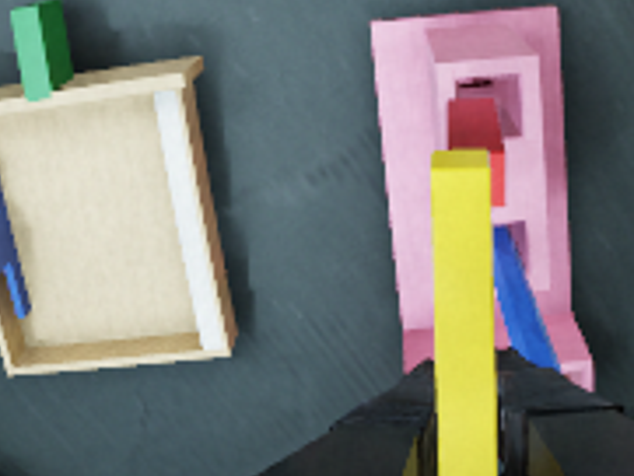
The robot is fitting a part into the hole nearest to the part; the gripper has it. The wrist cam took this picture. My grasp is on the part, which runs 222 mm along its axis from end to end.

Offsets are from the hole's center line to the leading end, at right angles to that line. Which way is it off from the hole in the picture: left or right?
Left
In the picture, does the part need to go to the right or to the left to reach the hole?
It needs to go to the right.
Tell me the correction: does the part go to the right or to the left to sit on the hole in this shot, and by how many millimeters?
To the right, 7.9 millimeters
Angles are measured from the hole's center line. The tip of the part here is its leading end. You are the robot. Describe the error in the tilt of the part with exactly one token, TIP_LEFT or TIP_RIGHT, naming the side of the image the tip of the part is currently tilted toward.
TIP_RIGHT
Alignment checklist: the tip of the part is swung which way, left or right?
right
